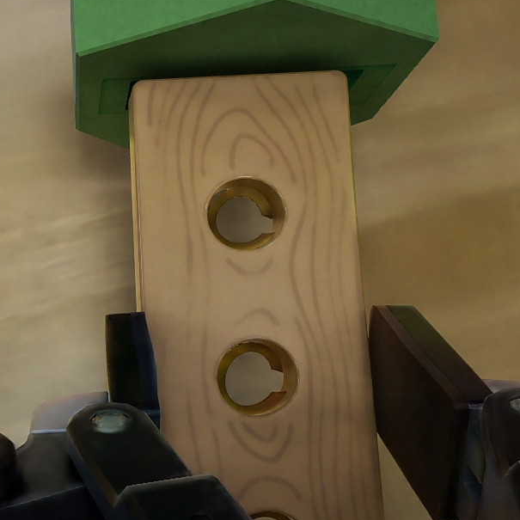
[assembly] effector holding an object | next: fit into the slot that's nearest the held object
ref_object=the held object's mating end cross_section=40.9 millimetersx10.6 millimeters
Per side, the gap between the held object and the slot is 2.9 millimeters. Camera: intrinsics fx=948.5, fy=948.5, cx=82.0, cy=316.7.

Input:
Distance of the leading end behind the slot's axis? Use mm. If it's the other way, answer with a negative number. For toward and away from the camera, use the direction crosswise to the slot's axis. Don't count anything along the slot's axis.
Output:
-11.6

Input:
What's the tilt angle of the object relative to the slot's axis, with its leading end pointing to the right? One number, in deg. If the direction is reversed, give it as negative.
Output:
0.6

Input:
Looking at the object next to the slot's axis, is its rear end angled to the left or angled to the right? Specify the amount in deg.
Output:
left, 0.6°

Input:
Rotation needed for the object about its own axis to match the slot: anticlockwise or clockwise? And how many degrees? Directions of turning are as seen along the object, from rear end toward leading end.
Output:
clockwise, 0.9°

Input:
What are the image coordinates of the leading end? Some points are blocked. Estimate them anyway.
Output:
(233, 78)

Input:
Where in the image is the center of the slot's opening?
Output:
(240, 90)

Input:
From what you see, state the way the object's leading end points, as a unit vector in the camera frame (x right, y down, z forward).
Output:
[-0.04, -0.99, 0.17]

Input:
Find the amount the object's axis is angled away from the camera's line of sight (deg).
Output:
66.9°

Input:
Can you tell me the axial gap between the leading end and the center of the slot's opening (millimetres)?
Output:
2.1 mm

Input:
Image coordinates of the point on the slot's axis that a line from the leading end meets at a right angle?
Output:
(241, 100)

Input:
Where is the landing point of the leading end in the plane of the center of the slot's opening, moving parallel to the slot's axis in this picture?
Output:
(232, 68)

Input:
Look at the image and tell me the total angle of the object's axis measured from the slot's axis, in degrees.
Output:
0.7°
